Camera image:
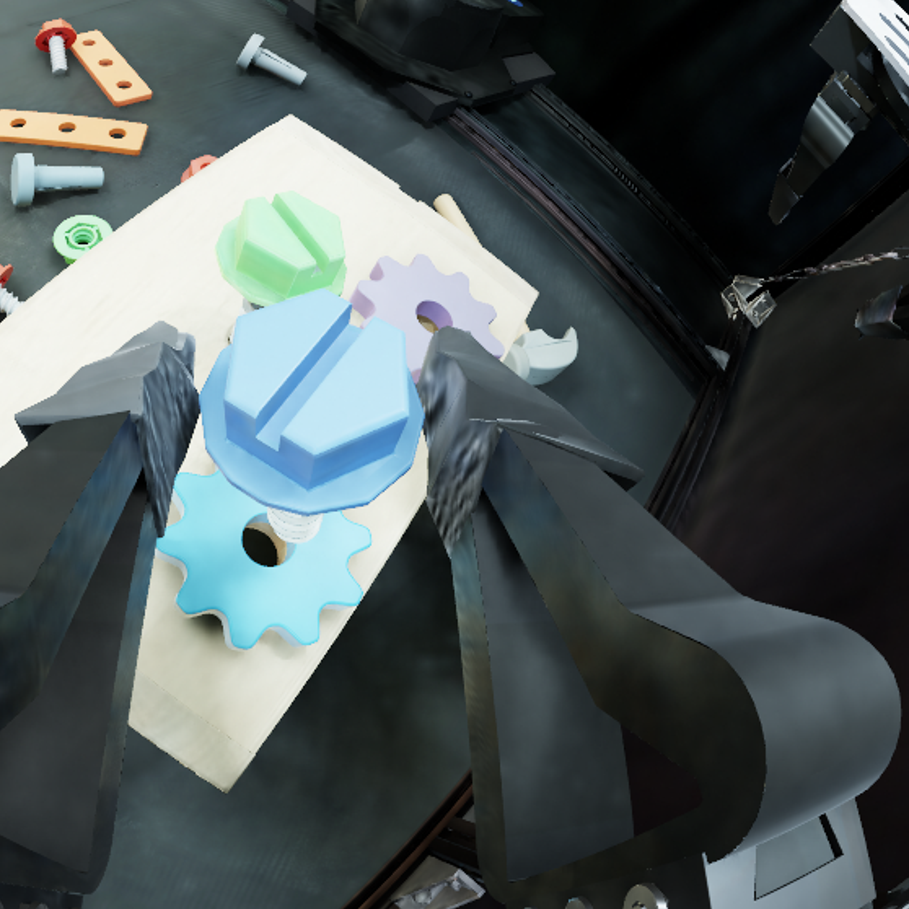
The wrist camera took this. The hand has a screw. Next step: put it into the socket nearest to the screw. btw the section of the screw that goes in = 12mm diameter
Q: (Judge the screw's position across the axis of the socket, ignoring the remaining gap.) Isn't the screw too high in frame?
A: Yes
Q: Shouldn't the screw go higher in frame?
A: No
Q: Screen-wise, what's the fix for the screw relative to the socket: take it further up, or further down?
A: Take it further down on the screen.
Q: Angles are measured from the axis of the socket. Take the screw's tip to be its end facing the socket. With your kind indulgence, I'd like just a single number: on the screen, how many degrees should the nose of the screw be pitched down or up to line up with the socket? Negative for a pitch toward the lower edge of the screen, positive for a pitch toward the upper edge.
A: +5°
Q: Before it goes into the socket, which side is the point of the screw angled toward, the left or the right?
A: It's angled toward the right.
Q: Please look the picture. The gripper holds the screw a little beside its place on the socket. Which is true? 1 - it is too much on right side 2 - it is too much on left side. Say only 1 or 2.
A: 1
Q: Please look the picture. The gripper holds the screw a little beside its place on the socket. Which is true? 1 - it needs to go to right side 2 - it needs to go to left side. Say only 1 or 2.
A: 2
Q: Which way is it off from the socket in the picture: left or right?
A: Right
